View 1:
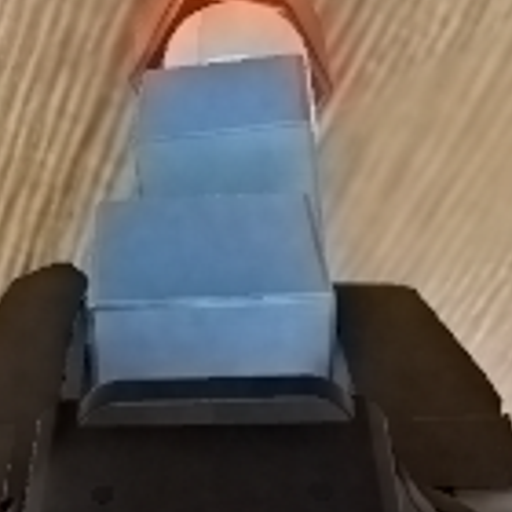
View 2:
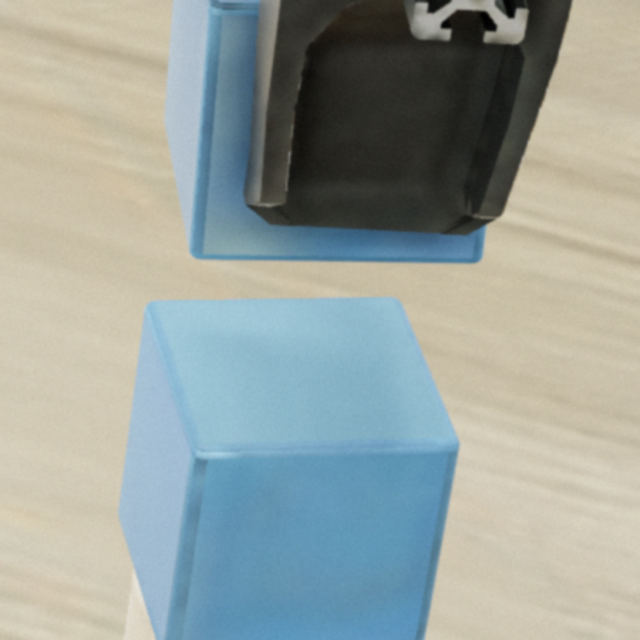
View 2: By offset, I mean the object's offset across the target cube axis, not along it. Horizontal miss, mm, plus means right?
-0.9 mm

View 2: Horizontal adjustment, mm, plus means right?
0.9 mm

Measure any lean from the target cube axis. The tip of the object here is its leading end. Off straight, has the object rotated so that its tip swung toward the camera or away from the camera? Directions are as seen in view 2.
Toward the camera

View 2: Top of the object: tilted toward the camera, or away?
Away

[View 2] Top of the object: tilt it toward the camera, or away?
Toward

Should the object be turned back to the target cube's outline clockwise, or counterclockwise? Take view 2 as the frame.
counterclockwise

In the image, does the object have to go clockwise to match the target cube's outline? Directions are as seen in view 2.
No.

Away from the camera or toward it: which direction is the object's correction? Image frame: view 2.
Away from the camera.

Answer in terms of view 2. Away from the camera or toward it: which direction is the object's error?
Toward the camera.

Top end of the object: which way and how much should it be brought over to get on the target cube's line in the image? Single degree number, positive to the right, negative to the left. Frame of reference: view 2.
3°

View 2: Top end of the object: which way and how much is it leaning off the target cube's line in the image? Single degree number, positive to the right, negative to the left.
-3°
